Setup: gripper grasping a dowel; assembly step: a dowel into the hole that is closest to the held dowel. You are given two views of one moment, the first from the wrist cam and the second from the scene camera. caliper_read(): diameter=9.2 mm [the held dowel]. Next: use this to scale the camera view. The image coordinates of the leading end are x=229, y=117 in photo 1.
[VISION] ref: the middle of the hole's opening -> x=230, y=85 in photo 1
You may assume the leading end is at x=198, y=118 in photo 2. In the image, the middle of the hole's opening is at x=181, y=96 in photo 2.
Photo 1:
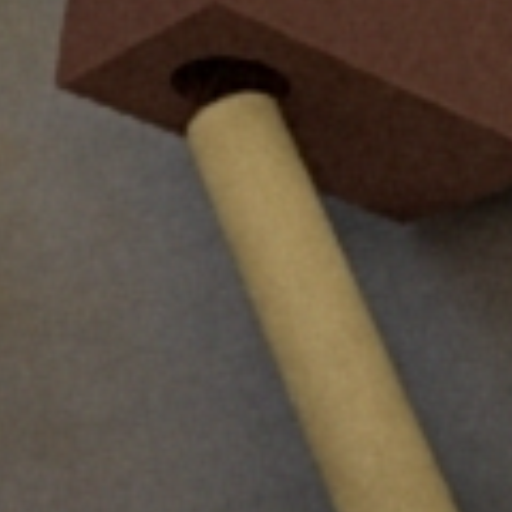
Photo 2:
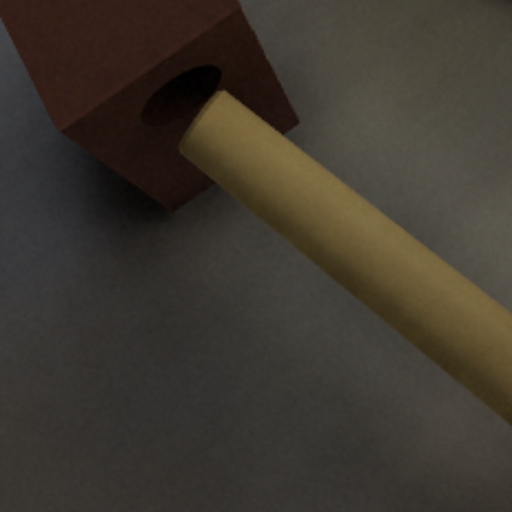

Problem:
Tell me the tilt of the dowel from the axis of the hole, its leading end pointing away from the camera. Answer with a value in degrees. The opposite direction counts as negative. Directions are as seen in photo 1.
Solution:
6
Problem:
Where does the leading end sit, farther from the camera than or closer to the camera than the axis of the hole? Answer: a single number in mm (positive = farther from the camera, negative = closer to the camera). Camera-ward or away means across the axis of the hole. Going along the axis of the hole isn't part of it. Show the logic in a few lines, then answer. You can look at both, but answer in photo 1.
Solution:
Photo 1: leading end at x=229, y=117, hole at x=230, y=85
Photo 2: leading end at x=198, y=118, hole at x=181, y=96
Let g be the gap along the axis, d the offset away from photo 1's camera, and s the offset to the right in photo 1
s ≈ 0.2 mm
In photo 1 it looks 3.1 mm out along the axis: 0.89 g + 0.45 d = 3.1
In photo 2 it looks 0.3 mm across the axis (right is positive): -0.76 d + 0.64 s = 0.3
Solving: g = 3.6 mm, d = -0.2 mm
So: -0.2
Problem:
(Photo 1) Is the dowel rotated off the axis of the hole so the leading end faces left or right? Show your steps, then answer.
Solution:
Leading end at x=229, y=117
30 mm back along its center line: x=350, y=404
If it were straight, that would be at x=202, y=435
The difference has a component of 144.6 px right
At about 11.73 px/mm, that's 144.6 / 11.73 = 12.3 mm
Its tail end leans asin(12.3 / 30) = 24° that way, so its leading end points left
So: Left
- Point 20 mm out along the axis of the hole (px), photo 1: x=213, y=284
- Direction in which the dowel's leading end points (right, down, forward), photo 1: [-0.38, -0.77, 0.52]
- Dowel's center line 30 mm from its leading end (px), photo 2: x=417, y=293
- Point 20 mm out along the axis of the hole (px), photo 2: x=274, y=244
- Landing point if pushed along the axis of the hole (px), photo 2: x=183, y=94
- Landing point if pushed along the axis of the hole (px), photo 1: x=232, y=84
